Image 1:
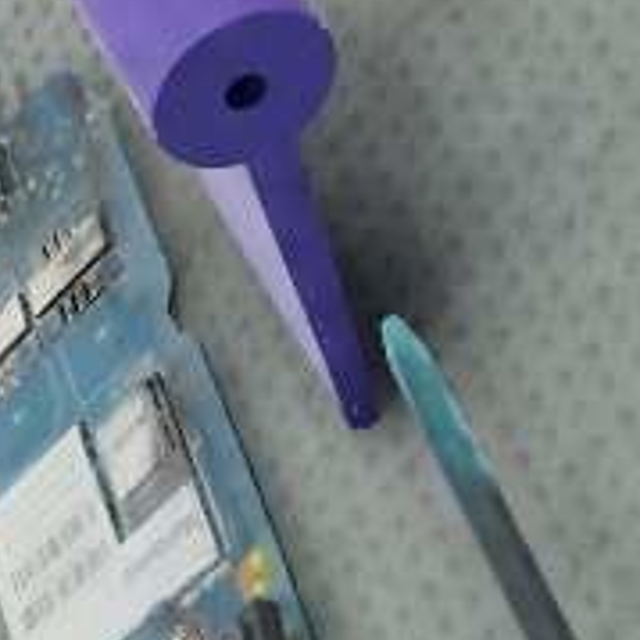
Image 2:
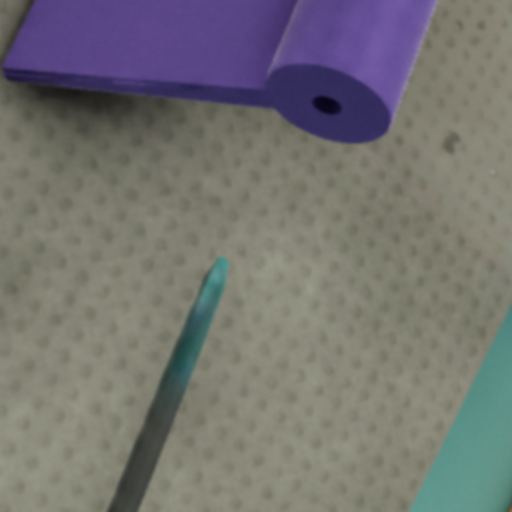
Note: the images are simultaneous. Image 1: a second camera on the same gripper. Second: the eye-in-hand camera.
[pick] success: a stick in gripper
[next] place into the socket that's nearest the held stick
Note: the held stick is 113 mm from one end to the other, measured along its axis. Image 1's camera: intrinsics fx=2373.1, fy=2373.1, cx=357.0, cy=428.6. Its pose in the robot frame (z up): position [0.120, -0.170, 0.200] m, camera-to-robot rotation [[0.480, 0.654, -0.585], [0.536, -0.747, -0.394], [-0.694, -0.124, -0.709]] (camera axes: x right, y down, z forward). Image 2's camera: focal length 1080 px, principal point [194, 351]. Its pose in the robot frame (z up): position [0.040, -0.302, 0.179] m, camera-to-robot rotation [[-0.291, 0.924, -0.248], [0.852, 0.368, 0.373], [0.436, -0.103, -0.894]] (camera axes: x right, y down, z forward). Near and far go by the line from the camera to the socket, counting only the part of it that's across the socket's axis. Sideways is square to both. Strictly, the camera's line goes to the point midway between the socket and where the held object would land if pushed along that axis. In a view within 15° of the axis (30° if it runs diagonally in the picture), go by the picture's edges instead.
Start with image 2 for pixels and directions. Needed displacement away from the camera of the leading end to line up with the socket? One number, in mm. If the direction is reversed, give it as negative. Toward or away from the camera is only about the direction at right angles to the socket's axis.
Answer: -4
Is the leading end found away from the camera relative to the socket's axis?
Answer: yes
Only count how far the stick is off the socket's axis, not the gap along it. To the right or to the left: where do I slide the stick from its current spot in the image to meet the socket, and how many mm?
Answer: To the right, 6 mm
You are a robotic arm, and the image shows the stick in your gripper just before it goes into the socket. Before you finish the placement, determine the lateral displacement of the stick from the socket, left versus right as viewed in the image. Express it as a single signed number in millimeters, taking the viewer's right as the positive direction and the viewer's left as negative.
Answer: -6 mm
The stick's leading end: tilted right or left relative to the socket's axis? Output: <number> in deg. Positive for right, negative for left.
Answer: -0.4
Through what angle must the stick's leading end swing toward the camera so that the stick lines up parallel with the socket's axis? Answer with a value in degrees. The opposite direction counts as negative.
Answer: 6.2
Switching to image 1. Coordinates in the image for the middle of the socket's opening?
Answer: [246, 92]
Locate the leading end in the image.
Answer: [390, 323]
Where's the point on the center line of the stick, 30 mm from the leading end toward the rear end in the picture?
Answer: [516, 570]
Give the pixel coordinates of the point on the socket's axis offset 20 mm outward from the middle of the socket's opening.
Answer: [336, 232]
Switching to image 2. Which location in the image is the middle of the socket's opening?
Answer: [327, 105]
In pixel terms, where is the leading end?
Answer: [222, 260]
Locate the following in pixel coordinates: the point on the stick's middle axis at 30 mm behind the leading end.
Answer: [146, 449]
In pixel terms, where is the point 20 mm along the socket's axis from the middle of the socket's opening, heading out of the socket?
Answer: [280, 223]
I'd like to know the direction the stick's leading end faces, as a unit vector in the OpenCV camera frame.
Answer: [0.34, -0.86, 0.38]
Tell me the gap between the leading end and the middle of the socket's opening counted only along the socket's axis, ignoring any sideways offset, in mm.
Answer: 27 mm
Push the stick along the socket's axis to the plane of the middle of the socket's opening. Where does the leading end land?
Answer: [285, 104]
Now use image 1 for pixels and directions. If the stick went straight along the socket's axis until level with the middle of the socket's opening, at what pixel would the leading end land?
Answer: [269, 134]
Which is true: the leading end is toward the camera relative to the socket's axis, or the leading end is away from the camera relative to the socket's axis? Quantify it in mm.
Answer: away, 7 mm
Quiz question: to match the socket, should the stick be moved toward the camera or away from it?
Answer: Toward it
